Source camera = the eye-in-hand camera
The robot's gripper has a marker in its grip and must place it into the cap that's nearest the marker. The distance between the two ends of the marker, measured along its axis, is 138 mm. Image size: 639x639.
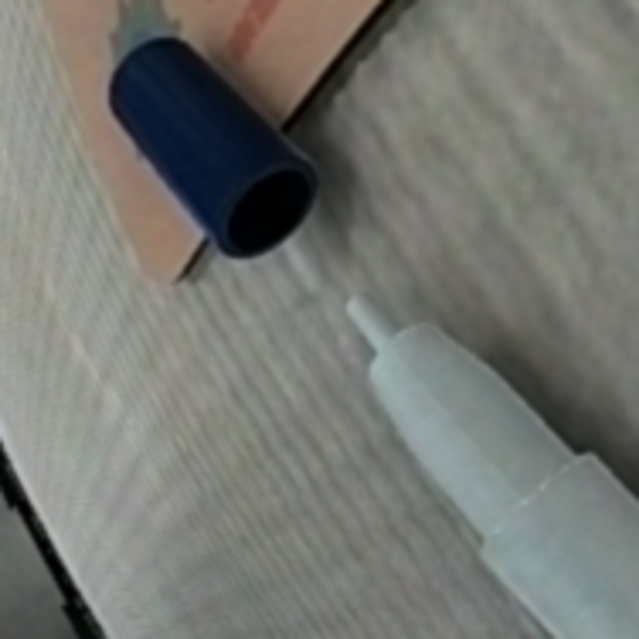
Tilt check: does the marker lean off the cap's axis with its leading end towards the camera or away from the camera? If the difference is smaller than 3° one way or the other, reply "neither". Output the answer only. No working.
neither

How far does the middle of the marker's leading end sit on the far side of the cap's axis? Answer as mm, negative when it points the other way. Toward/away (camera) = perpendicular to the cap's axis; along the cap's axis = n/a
-5.5

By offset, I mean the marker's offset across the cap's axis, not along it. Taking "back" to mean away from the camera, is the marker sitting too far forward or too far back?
too far forward

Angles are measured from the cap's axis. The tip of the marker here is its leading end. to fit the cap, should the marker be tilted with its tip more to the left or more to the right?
left

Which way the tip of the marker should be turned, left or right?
It should be turned to the left.

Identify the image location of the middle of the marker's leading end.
(358, 301)

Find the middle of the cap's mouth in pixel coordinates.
(269, 211)

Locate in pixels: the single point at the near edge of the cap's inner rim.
(248, 188)

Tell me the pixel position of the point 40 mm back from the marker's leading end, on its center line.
(637, 613)

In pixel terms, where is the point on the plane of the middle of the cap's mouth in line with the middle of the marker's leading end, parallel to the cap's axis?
(252, 187)
